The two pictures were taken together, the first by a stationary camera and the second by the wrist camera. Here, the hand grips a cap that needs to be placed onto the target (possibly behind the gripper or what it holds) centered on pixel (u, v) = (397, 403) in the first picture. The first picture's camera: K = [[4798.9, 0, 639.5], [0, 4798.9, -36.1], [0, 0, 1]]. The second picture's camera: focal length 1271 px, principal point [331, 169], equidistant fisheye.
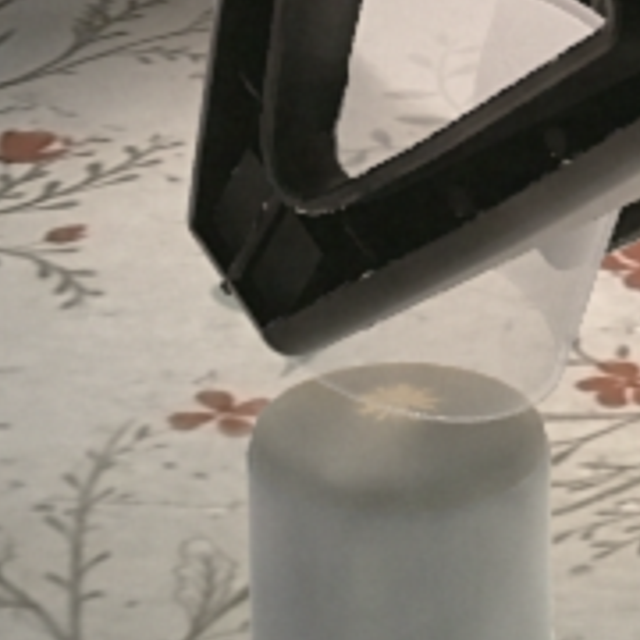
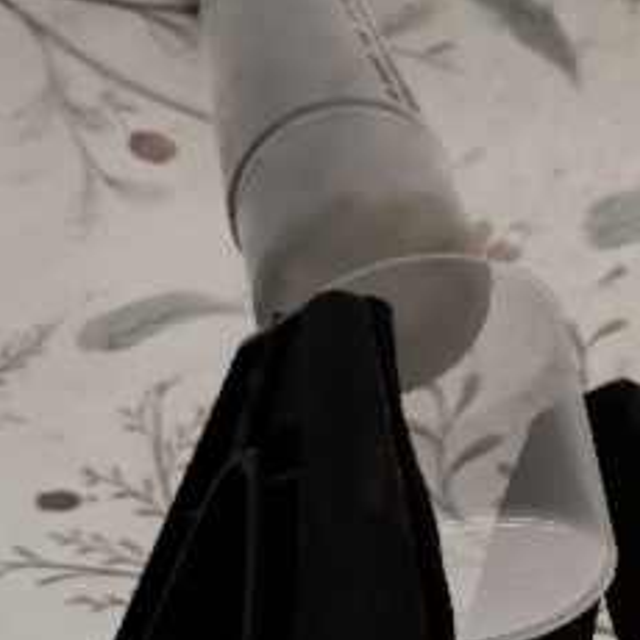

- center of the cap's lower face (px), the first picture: [403, 318]
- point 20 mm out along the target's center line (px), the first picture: [393, 163]
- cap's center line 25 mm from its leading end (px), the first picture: [496, 50]
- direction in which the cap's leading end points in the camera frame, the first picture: [-0.30, 0.83, 0.46]
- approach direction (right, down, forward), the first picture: [0.00, 0.93, 0.36]
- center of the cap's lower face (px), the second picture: [423, 347]
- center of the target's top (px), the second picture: [381, 318]
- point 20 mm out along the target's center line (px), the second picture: [426, 448]
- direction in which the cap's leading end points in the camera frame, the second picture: [-0.08, -0.70, 0.71]
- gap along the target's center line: 6 mm
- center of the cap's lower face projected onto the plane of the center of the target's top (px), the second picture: [410, 313]
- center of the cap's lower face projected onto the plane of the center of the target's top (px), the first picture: [404, 387]

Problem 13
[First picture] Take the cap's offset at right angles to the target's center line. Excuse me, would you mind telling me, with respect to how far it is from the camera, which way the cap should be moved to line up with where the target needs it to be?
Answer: Nearer the camera

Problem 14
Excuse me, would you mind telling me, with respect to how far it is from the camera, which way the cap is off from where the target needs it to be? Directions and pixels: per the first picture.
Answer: Too far from the camera

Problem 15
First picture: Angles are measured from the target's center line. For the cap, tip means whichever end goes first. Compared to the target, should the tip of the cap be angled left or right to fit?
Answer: Right.

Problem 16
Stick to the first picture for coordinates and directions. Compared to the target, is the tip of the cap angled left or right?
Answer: Left.

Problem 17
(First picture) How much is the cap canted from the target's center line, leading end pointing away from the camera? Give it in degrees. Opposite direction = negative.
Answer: 9

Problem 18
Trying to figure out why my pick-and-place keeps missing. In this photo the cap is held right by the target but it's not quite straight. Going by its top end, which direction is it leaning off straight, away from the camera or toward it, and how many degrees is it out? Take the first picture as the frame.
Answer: Toward the camera, 9°
